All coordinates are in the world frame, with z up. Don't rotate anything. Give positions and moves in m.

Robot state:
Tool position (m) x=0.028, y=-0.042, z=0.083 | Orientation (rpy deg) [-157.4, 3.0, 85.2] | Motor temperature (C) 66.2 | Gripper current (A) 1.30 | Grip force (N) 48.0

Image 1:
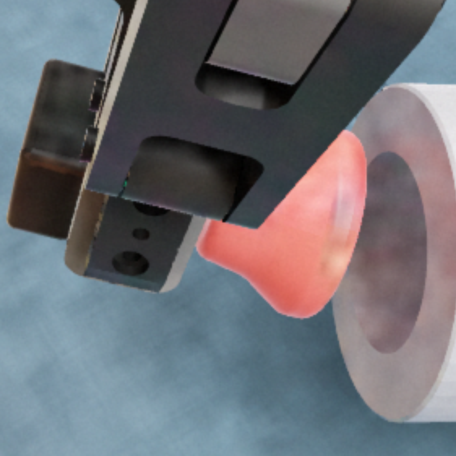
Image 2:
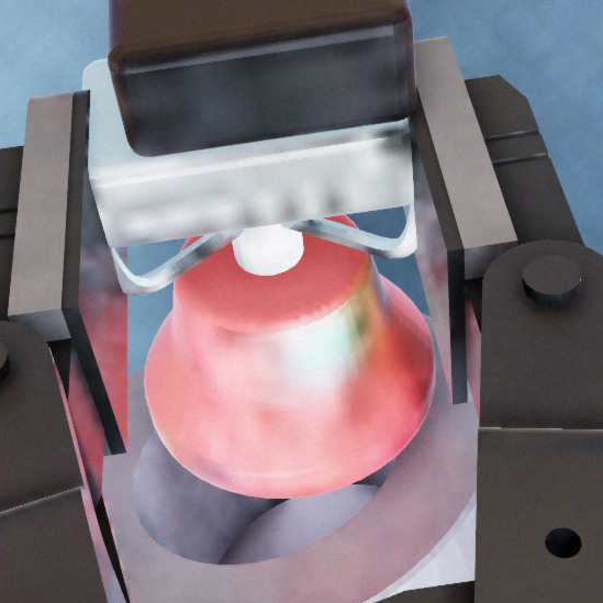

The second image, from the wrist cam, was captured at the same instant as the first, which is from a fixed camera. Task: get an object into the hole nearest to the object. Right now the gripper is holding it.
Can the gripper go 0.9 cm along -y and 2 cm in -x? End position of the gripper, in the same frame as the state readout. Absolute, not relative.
x=0.008, y=-0.051, z=0.083
